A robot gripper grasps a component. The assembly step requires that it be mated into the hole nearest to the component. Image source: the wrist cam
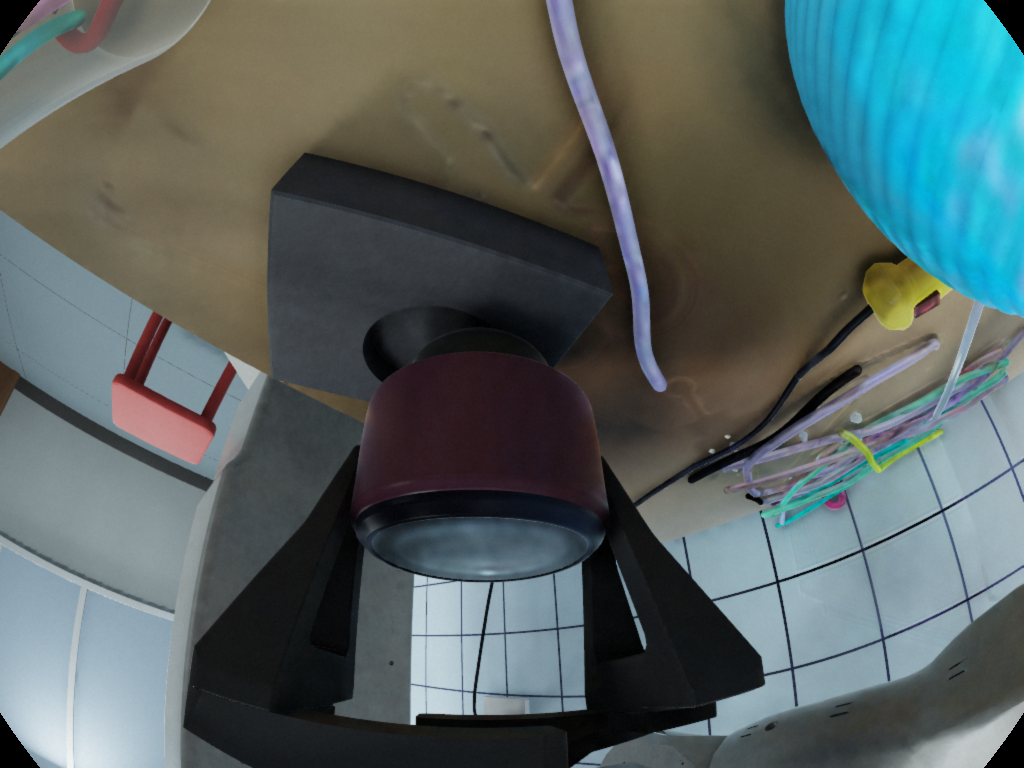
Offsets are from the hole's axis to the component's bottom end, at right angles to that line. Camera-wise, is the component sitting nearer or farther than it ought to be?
farther
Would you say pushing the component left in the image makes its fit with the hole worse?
No
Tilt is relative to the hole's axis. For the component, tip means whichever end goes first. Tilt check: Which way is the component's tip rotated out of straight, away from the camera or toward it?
The tip is rotated 4.1° away from the camera.
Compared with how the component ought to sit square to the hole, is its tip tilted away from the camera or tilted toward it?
Away from the camera
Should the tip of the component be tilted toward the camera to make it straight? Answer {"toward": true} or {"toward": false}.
{"toward": true}
